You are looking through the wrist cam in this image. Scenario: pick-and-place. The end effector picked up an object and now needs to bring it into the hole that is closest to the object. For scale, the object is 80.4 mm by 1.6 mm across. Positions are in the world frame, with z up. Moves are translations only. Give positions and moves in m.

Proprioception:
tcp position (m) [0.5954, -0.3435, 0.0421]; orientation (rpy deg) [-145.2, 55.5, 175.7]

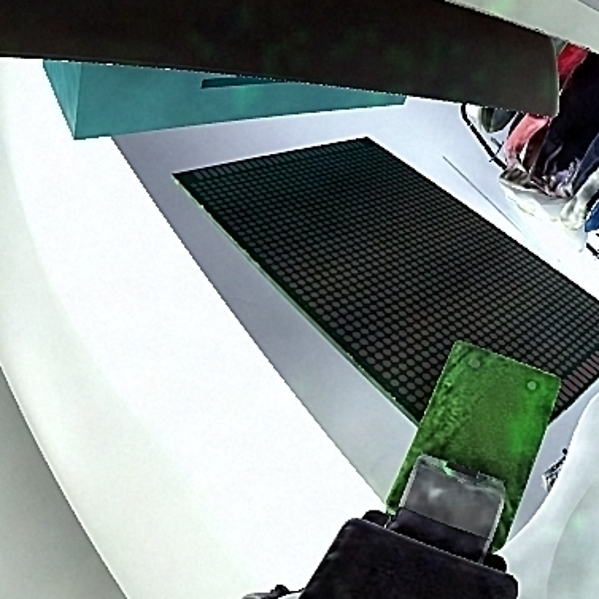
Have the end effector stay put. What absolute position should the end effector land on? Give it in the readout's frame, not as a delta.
[0.5954, -0.3435, 0.0421]
